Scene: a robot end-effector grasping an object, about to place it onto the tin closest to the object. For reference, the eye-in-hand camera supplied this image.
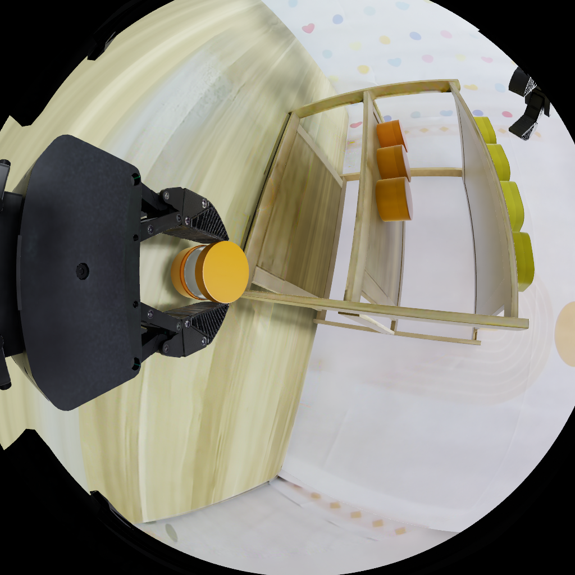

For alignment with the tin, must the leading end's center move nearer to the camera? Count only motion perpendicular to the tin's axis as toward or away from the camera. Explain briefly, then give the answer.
Leading end at [219, 272], tin at [207, 272]
Gap along the axis ≈ 16.5 mm
Pushed straight on, it lands at [209, 272]
Its miss has a component of 1.9 px further from the camera
Scale that way ≈ 0.92 px/mm
Offset = 1.9 / 0.92 = 2.1 mm
So: Yes
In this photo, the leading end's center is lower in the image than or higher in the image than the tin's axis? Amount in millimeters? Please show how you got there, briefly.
Leading end at [219, 272], tin at [207, 272]
Gap along the axis ≈ 16.5 mm
Pushed straight on, it lands at [209, 272]
Its miss has a component of 0.3 px toward the top of the picture
Scale that way ≈ 1.1 px/mm
Offset = 0.3 / 1.1 = 0.3 mm
So: Higher, 0.3 mm
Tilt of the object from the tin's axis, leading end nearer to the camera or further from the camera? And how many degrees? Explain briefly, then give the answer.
If it were straight, the object would be seen about 34° from end-on
It's seen about 40° from end-on
Its rear end leans 40 - 34 = 6° further from the camera, so its leading end points nearer to the camera
So: Nearer, 6°
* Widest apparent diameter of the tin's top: 55 px
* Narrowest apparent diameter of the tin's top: 46 px
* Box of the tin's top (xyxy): [183, 245, 229, 299]
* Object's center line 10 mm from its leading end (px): [227, 272]
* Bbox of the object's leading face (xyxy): [194, 242, 240, 302]
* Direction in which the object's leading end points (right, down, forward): [-0.84, -0.03, 0.55]
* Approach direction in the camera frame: [-0.78, -0.05, 0.63]
